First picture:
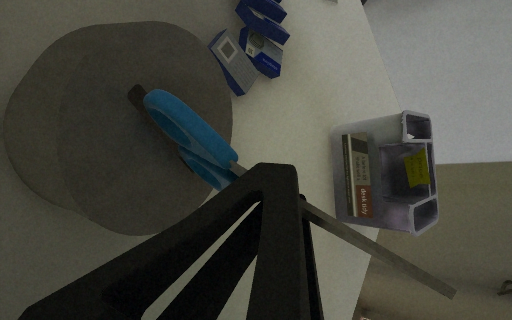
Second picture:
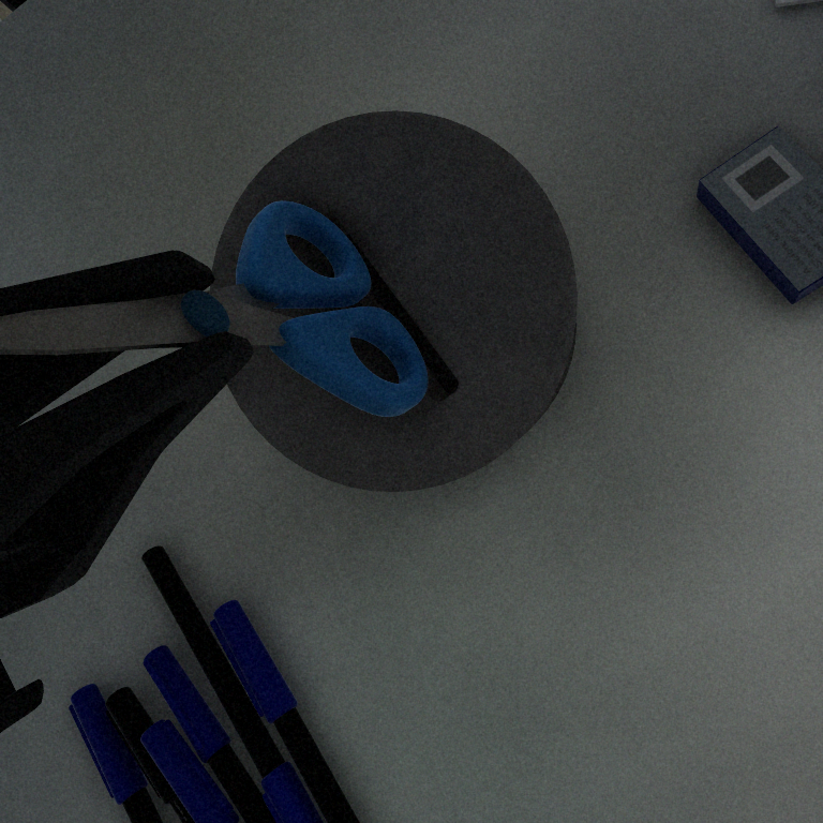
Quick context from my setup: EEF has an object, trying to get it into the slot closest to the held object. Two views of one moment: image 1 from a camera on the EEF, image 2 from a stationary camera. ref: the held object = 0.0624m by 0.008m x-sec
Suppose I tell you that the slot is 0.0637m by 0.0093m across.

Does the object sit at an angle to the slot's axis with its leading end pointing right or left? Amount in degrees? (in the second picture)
14° right
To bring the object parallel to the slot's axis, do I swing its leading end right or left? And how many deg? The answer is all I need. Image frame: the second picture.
14° left
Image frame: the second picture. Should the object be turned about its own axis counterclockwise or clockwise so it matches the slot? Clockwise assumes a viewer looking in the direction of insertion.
Counterclockwise
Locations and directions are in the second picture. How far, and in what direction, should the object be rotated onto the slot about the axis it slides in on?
4 degrees counterclockwise
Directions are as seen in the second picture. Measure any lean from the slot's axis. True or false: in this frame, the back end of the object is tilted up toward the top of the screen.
False
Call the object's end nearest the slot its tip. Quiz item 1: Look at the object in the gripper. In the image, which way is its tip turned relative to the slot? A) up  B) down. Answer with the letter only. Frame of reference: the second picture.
A
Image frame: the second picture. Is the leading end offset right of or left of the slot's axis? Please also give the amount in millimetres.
0.3 mm left
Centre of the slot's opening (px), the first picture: [169, 134]
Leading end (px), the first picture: [173, 135]
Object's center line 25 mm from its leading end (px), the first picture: [199, 149]
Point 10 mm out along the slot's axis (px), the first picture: [183, 137]
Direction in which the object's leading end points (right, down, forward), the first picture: [-0.67, -0.33, 0.67]
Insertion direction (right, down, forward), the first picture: [-0.83, -0.19, 0.52]
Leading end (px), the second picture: [380, 305]
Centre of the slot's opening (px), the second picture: [383, 307]
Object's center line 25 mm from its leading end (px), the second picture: [334, 308]
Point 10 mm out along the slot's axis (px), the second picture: [375, 305]
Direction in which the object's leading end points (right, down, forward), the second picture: [0.42, -0.18, 0.89]
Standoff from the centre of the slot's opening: 3.1 mm
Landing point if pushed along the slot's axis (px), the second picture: [382, 305]
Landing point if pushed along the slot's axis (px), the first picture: [169, 134]
